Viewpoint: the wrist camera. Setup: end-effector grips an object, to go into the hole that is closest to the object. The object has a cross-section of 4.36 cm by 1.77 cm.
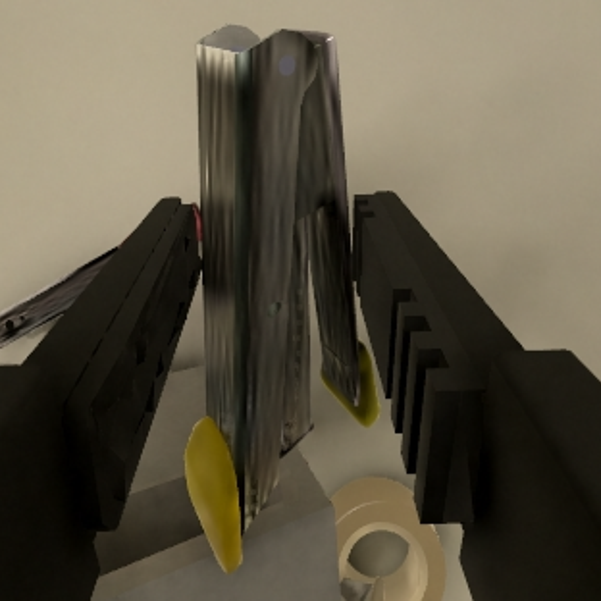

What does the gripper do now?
Swing the object's rear end 3° right and 27° away from the camera, pivoting on its leading end. Twist it 15° clockwise, as seen from its rear end. Move the object 2.42 cm left and 1.09 cm away from the camera. Then push it straight in.
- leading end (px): [290, 450]
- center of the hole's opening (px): [187, 505]
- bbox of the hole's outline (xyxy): [74, 449, 288, 586]
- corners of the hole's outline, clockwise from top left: [87, 508], [264, 449], [288, 501], [74, 586]
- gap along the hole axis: 1.56 cm
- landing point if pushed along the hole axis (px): [294, 524]
